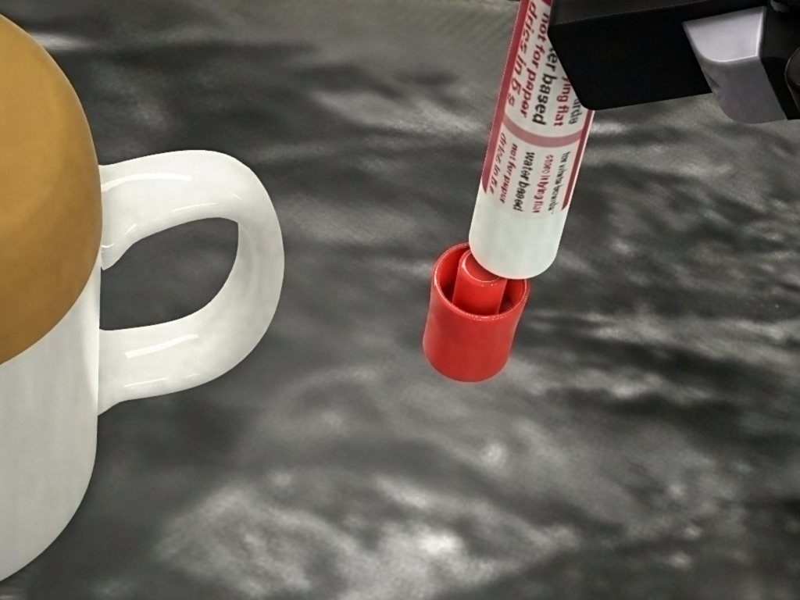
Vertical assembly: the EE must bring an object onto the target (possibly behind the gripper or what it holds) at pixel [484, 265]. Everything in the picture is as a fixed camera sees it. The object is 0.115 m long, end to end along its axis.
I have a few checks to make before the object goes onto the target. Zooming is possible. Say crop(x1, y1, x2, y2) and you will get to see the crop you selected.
crop(410, 140, 600, 330)
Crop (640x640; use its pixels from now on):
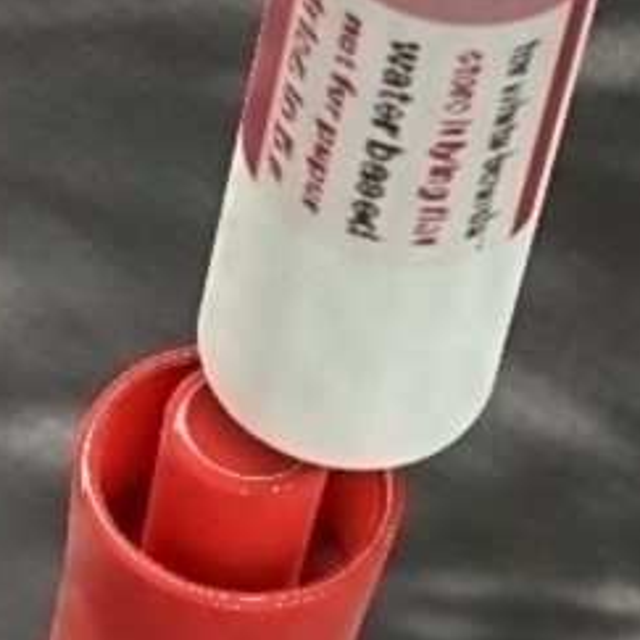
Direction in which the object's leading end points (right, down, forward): [-0.12, 0.59, 0.80]

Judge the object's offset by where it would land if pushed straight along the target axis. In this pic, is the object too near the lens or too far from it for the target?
Too far

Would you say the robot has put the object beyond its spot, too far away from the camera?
Yes

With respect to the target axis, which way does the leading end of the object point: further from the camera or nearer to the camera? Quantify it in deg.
Nearer, 0.5 degrees

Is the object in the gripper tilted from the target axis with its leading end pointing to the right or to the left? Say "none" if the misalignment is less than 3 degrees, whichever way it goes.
none
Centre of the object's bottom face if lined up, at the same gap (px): (256, 401)
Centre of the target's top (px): (251, 423)
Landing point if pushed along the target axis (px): (339, 377)
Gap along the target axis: 2.1 mm
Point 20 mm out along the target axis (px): (301, 205)
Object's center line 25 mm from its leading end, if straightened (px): (411, 79)
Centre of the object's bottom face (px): (344, 355)
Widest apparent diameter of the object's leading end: 301 px
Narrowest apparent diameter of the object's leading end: 235 px
